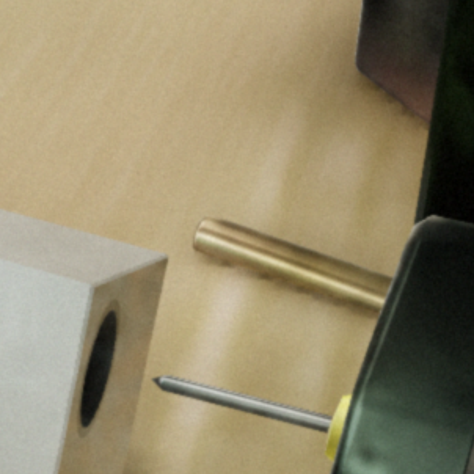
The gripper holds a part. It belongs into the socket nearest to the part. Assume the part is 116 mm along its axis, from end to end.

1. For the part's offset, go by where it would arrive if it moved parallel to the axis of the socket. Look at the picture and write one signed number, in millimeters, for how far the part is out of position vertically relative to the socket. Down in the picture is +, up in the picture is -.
-0.9 mm
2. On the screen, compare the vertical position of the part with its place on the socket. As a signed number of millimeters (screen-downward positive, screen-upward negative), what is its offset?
-0.9 mm
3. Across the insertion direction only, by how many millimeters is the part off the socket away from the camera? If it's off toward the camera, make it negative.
-2.1 mm
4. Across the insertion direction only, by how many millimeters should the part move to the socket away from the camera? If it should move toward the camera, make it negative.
+2.1 mm
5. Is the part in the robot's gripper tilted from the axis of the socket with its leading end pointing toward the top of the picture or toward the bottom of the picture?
down
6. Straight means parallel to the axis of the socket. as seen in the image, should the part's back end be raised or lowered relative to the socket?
it should be lowered.
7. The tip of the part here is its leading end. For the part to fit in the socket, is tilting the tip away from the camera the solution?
No
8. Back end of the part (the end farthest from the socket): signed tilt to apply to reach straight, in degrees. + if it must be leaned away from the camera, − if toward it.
2°
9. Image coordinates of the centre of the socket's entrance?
(98, 369)
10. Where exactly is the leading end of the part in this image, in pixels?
(150, 379)
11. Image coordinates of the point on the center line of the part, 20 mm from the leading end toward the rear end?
(281, 412)
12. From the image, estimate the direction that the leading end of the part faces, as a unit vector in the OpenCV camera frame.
[-0.88, -0.23, 0.40]
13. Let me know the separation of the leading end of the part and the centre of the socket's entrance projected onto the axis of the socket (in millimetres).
8.8 mm
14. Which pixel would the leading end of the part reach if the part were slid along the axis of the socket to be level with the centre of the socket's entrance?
(96, 362)
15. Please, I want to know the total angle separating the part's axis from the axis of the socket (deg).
3°
